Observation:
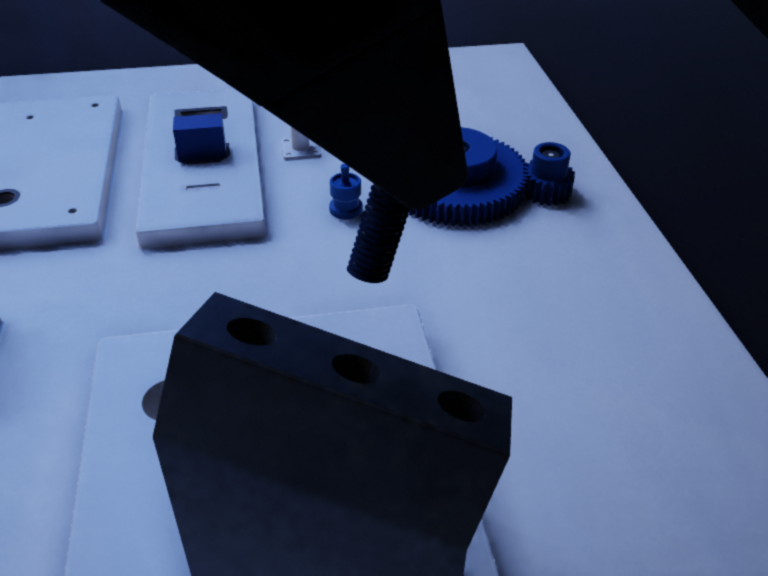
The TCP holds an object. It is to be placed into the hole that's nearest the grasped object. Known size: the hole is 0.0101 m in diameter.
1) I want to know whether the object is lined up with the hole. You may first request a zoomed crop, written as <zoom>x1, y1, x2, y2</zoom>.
<zoom>210, 170, 470, 430</zoom>
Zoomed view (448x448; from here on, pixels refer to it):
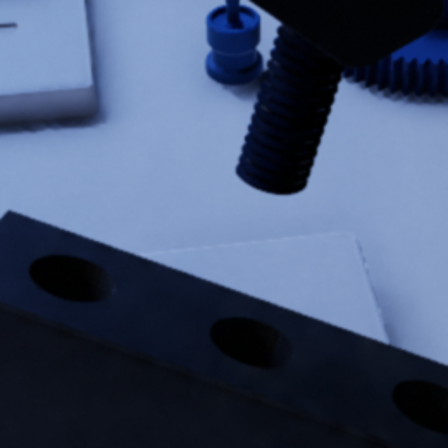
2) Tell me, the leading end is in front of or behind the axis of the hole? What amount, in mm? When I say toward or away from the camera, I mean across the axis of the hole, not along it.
behind, 2 mm
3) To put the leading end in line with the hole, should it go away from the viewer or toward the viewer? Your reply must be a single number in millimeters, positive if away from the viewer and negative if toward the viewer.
-2
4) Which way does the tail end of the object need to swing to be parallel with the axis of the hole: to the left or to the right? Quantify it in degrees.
right, 1°
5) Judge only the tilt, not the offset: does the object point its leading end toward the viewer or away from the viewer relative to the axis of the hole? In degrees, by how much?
away, 3°
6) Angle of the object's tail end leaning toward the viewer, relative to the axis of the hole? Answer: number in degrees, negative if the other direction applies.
3
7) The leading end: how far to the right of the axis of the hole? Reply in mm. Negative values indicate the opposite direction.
-4
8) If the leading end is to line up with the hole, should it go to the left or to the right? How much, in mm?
right, 4 mm
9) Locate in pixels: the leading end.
(271, 177)
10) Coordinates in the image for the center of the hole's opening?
(252, 342)
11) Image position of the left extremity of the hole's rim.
(210, 328)
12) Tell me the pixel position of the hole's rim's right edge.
(294, 355)
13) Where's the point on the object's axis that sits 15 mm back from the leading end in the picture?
(309, 55)
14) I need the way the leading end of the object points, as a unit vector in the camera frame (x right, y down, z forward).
[-0.28, 0.85, 0.45]
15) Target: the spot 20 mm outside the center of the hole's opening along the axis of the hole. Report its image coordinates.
(303, 190)
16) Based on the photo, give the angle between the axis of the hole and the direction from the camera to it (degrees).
60°
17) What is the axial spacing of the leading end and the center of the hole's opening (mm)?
19 mm
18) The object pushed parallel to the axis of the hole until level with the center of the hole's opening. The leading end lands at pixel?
(223, 323)
